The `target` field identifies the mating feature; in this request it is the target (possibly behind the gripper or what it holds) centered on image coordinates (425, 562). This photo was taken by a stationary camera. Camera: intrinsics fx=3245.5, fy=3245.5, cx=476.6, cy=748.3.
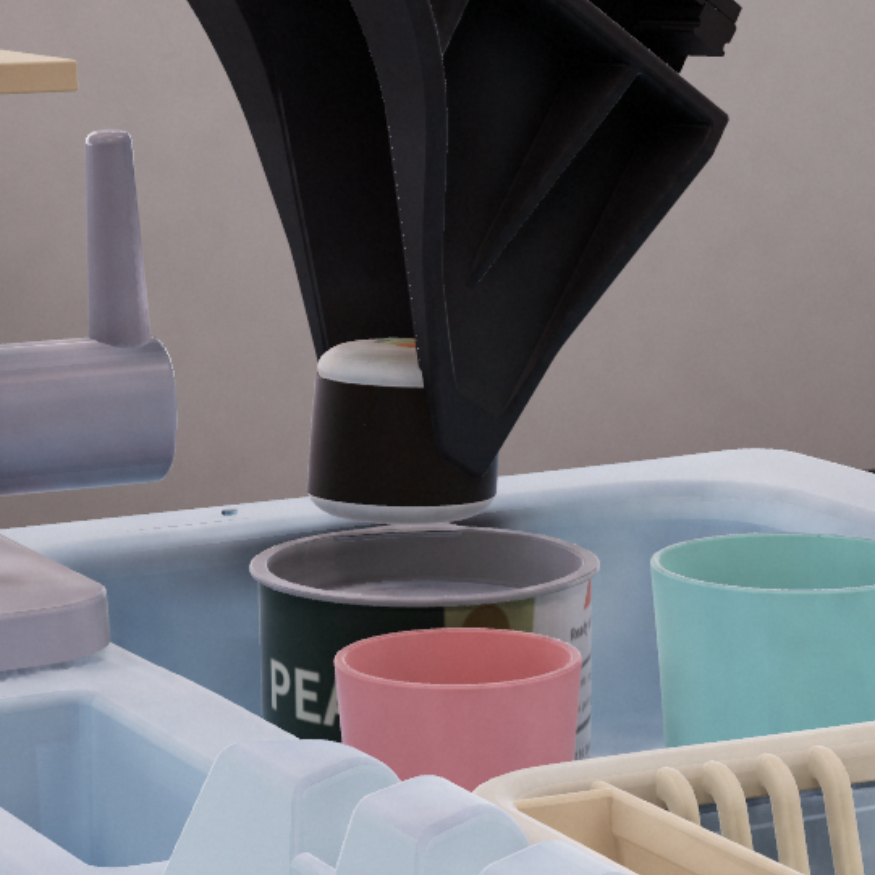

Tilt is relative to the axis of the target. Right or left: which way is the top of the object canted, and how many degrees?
Right, 3 degrees
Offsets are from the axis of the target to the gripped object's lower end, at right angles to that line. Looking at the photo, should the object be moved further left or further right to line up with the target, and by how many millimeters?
Further right, 5 mm
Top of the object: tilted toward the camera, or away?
Away
